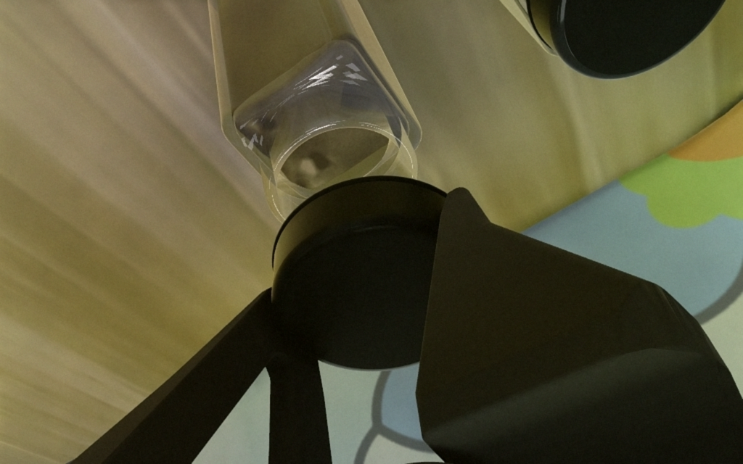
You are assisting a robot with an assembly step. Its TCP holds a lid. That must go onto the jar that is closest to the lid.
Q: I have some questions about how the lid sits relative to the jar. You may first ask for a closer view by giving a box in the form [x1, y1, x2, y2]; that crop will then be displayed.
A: [170, 40, 540, 410]
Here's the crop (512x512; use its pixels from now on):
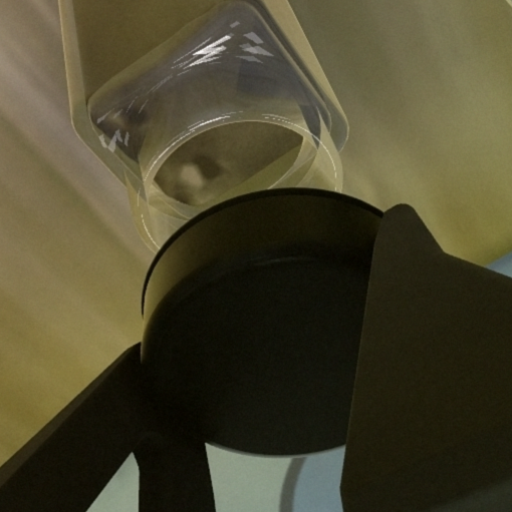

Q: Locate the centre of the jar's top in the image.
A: (240, 200)

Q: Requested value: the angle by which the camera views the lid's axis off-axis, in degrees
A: 42.2 degrees

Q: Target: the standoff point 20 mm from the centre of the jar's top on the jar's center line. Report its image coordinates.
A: (265, 281)

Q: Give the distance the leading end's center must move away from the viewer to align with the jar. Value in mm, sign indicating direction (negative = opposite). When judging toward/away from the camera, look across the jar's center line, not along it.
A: 0

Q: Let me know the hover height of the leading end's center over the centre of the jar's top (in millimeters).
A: 26 mm

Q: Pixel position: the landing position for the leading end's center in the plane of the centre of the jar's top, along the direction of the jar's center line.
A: (250, 196)

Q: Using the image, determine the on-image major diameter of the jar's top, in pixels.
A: 216 px

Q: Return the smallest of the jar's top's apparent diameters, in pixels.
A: 162 px

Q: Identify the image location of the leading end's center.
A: (285, 304)

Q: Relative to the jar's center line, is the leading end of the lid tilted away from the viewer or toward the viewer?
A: Away

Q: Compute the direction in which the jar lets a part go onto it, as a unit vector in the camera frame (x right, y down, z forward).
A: [-0.23, -0.69, 0.69]

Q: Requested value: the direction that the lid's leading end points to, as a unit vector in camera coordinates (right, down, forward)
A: [-0.07, -0.63, 0.77]

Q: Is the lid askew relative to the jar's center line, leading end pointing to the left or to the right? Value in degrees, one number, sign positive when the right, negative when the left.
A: +7.8

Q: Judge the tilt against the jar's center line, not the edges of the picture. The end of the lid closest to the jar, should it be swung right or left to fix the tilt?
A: It should be swung left.
